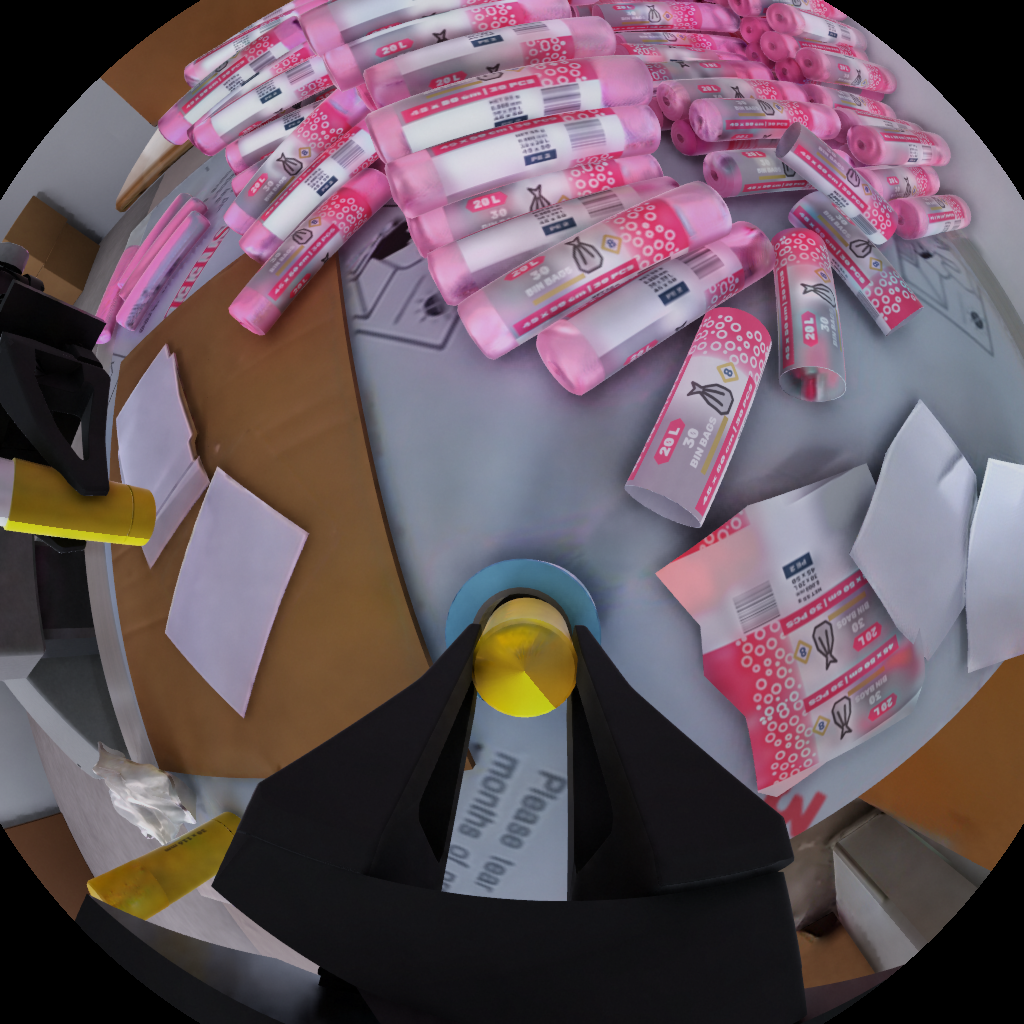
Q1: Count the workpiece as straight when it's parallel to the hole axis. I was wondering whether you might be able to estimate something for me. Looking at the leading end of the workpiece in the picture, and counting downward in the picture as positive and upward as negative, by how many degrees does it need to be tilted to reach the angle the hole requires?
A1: +6°
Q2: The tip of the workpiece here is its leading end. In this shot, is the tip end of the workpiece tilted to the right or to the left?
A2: It's tilted to the left.
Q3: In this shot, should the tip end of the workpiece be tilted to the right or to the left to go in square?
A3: It should be tilted to the right.
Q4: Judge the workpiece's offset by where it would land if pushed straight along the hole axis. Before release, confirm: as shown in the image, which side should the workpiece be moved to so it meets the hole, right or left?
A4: Left
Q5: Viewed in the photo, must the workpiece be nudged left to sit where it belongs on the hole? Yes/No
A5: Yes
